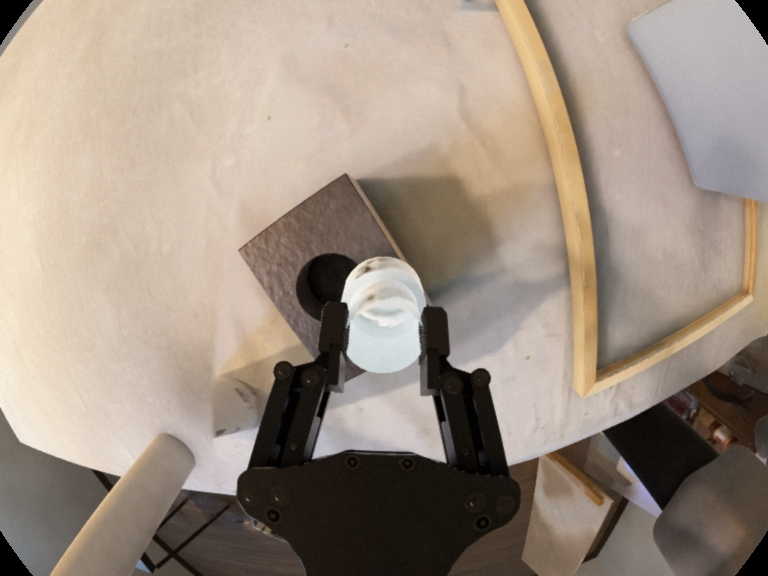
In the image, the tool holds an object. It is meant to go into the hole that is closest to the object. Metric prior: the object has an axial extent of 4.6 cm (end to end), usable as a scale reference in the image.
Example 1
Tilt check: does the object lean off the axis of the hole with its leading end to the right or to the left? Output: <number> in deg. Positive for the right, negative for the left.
-3
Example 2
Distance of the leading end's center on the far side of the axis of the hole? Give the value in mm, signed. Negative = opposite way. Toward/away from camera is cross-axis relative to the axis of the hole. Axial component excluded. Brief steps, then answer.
Leading end at [382, 291], hole at [331, 289]
Gap along the axis ≈ 10.5 mm
Pushed straight in, it lands at [383, 285]
Its miss has a component of 20.7 px nearer to the camera
Scale that way ≈ 1.81 px/mm
Offset = 20.7 / 1.81 = 11.4 mm
Answer: -11.4
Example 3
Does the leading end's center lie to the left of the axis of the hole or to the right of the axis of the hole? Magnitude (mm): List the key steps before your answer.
Leading end at [382, 291], hole at [331, 289]
Gap along the axis ≈ 10.5 mm
Pushed straight in, it lands at [383, 285]
Its miss has a component of 48.1 px to the right
Scale that way ≈ 1.89 px/mm
Offset = 48.1 / 1.89 = 25.4 mm
Answer: Right, 25.4 mm
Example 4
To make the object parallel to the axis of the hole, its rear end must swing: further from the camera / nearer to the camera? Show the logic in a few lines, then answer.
Leading end at [382, 291]
30 mm back along its center line: [382, 321]
If it were straight, that would be at [381, 312]
The difference has a component of 9.3 px further from the camera
At about 2.32 px/mm, that's 9.3 / 2.32 = 4.0 mm
Its rear end leans asin(4.0 / 30) = 8° that way, so its leading end points nearer to the camera
Answer: Nearer
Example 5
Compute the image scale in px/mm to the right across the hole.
1.9
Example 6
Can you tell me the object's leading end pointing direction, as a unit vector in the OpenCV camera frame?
[0.00, -0.41, 0.91]
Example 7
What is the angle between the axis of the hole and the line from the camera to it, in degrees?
19°
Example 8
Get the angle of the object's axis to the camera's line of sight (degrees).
25°
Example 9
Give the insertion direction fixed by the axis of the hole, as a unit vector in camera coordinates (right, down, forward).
[0.01, -0.27, 0.96]
